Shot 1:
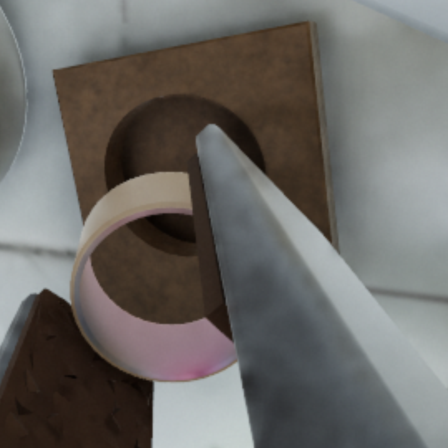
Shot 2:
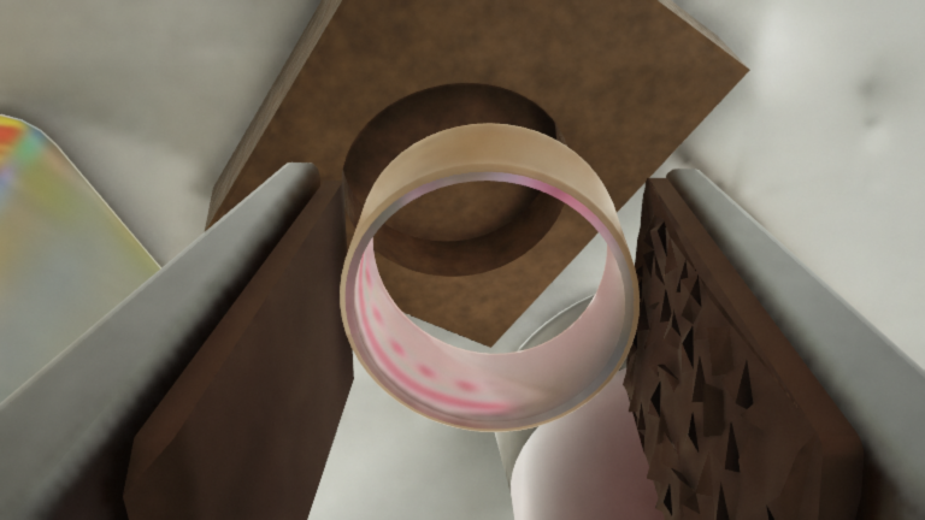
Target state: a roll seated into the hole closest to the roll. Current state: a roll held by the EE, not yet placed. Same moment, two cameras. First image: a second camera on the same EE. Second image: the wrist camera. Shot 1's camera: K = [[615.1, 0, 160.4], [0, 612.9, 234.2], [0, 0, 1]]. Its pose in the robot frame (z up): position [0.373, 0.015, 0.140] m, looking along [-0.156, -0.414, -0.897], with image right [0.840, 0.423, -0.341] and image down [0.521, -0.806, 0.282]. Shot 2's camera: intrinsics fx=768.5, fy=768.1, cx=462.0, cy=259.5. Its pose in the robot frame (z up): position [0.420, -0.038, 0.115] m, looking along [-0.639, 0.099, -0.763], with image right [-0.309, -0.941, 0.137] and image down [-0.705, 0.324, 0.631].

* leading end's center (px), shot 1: [170, 253]
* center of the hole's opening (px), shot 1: [181, 176]
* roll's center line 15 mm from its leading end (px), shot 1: [170, 292]
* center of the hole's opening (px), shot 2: [457, 189]
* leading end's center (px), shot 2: [488, 252]
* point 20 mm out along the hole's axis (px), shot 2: [476, 269]
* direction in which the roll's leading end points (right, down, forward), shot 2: [0.04, -0.39, 0.92]
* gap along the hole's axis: 30 mm
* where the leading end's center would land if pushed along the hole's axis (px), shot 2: [456, 130]
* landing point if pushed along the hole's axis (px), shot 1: [214, 212]
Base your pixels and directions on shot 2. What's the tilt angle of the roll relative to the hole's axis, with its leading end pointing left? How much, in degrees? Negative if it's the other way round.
-6.5
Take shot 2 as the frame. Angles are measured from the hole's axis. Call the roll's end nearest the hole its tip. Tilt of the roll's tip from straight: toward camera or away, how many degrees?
Away, 18.4°
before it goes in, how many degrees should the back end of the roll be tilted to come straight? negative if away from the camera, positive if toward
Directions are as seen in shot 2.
-18.4°
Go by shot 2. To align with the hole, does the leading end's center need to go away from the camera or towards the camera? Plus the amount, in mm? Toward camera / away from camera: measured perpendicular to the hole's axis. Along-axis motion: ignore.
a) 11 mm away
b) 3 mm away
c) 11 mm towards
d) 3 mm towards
a
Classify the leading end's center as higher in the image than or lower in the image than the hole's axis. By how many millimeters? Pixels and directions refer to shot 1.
lower, 8 mm
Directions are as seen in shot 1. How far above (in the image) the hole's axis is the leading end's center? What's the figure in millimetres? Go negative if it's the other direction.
-8
